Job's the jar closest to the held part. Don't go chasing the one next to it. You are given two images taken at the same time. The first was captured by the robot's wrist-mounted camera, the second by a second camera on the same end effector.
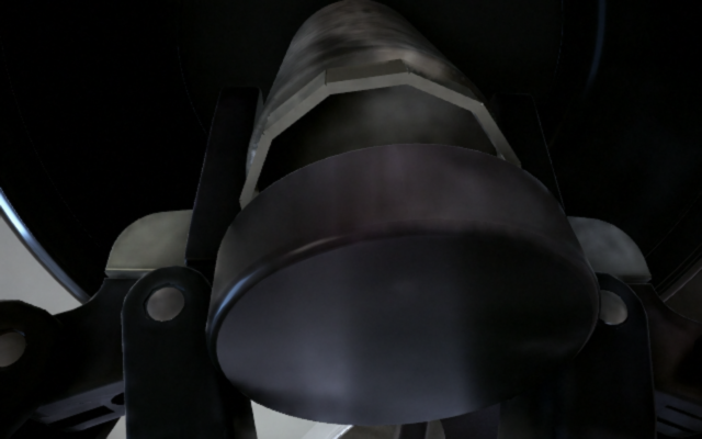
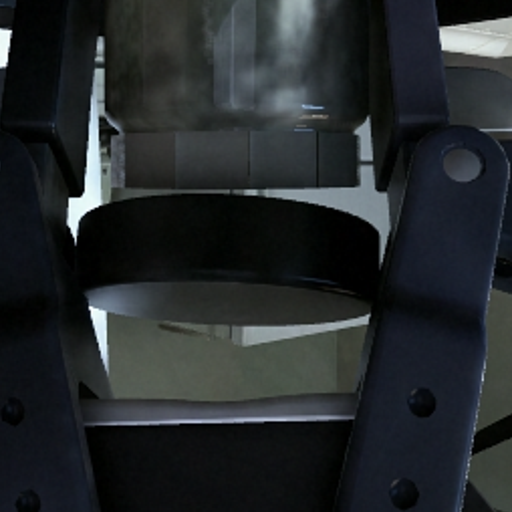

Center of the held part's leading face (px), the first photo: [392, 277]
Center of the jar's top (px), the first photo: [382, 215]
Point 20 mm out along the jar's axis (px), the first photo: [399, 308]
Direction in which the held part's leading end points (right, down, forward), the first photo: [-0.06, -0.73, 0.68]
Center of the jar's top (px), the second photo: [237, 186]
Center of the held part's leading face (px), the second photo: [230, 233]
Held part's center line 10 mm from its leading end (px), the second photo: [227, 300]
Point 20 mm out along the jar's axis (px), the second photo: [238, 313]
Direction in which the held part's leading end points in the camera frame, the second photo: [0.03, -0.96, 0.27]
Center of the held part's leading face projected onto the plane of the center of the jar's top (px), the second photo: [230, 187]
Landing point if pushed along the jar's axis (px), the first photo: [387, 249]
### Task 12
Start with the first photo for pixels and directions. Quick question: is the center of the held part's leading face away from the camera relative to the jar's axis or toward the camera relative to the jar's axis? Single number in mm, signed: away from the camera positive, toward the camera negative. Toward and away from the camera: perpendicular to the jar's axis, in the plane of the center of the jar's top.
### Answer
5.6
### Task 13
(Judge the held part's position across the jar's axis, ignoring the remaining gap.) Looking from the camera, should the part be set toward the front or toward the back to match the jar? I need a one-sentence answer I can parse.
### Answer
It should be set toward the front.
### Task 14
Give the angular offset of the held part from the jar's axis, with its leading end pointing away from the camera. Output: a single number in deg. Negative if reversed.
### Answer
-18
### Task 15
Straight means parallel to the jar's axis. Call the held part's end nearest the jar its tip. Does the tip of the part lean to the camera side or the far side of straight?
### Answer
It leans to the camera side, by 18°.
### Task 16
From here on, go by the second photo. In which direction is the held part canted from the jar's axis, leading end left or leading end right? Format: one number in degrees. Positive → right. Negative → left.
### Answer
3
